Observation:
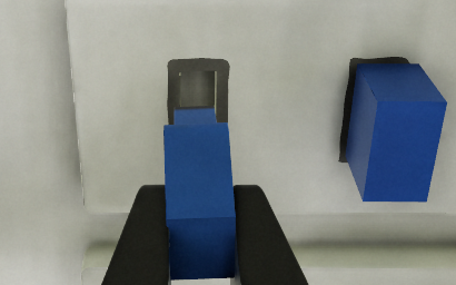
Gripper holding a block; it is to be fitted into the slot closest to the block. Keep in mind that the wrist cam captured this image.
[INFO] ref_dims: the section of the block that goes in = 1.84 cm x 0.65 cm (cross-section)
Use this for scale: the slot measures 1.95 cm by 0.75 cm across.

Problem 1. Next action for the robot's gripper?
Tilt the block's tail end 4 degrees further from the camera, pivoting on its leading end. Move the block 4.8 mm further from the camera. Then slide it straight in.
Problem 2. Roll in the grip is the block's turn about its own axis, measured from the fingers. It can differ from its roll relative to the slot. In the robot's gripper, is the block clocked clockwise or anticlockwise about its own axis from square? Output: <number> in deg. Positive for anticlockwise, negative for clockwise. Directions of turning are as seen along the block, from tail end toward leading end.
2
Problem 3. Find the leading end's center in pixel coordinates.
(196, 156)
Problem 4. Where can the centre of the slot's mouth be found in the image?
(198, 114)
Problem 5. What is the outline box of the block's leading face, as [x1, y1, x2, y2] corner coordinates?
[174, 105, 216, 204]
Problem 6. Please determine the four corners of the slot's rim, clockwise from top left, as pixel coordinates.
(179, 70), (217, 70), (215, 155), (179, 154)
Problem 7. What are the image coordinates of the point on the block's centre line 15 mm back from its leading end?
(198, 204)
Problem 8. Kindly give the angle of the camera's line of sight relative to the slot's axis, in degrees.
28
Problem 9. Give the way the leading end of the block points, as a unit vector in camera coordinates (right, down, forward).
[-0.01, -0.40, 0.91]
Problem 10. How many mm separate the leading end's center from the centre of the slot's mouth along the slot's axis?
24.0 mm
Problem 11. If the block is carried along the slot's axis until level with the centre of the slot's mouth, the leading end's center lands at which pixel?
(195, 92)
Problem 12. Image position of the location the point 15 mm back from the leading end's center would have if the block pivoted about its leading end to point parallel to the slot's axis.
(196, 210)
